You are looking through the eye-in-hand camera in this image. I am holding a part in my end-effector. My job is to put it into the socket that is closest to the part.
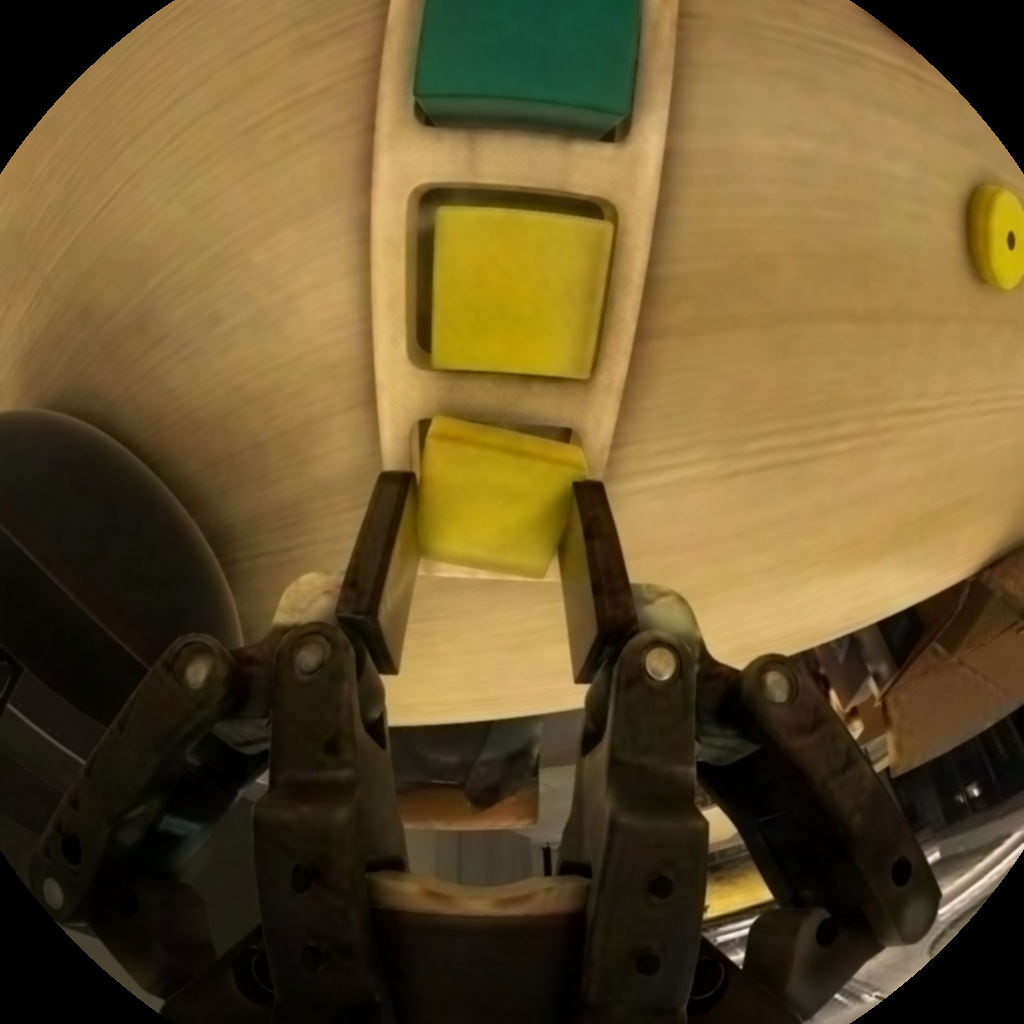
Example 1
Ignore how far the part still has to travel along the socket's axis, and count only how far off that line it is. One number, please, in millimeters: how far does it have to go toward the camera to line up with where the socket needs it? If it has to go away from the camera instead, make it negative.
-4.8 mm
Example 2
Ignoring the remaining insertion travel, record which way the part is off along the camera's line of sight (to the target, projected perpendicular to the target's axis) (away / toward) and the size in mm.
Toward, 4.8 mm
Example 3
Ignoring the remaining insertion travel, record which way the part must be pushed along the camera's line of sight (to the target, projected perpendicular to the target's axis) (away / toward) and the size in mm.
Away, 4.8 mm
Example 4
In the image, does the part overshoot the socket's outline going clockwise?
Yes.
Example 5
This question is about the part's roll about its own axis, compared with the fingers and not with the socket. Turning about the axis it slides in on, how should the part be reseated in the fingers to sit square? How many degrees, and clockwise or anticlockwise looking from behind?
11 degrees anticlockwise
